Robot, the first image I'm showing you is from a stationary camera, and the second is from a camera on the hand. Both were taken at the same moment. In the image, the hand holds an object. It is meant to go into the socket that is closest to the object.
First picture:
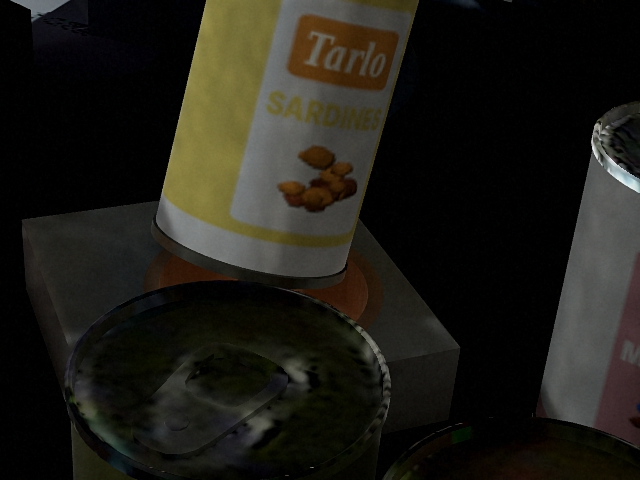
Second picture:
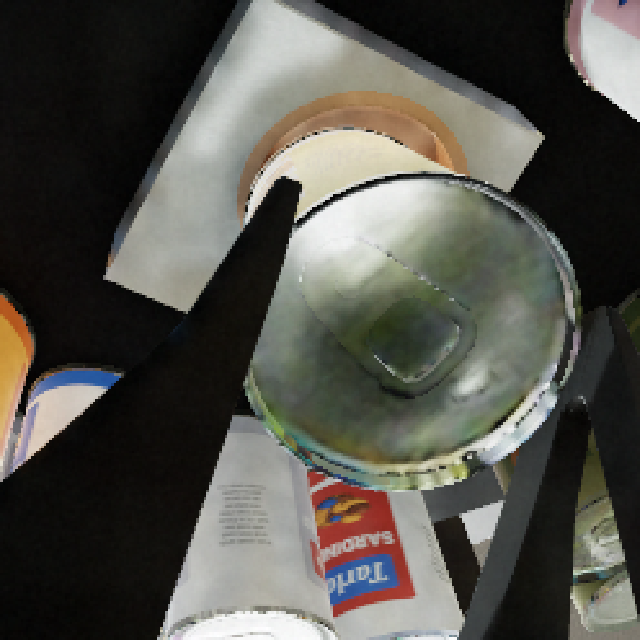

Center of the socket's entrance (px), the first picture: (264, 285)
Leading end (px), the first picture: (248, 249)
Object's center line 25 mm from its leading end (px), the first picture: (271, 161)
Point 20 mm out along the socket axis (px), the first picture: (267, 222)
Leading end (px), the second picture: (345, 226)
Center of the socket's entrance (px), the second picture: (356, 201)
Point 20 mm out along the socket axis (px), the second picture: (369, 239)
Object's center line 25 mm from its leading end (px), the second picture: (358, 248)
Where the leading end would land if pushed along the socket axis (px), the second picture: (339, 207)
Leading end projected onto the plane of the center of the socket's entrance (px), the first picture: (247, 281)
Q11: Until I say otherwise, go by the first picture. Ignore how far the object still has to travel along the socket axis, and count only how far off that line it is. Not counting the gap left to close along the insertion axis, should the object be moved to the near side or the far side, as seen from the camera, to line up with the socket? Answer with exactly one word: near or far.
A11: near
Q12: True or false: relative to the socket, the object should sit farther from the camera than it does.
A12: False
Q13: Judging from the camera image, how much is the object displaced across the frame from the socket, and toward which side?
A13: 4.6 mm toward the left
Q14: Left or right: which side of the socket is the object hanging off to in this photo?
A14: left
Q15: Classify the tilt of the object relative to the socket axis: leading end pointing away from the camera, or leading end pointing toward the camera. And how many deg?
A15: 16° toward
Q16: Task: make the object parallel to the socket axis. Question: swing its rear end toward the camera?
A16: Yes
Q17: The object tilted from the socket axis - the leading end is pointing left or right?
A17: Left
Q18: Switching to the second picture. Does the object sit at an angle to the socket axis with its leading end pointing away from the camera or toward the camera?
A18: Away
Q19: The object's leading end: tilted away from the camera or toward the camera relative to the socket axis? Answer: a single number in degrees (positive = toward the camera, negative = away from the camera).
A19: -19
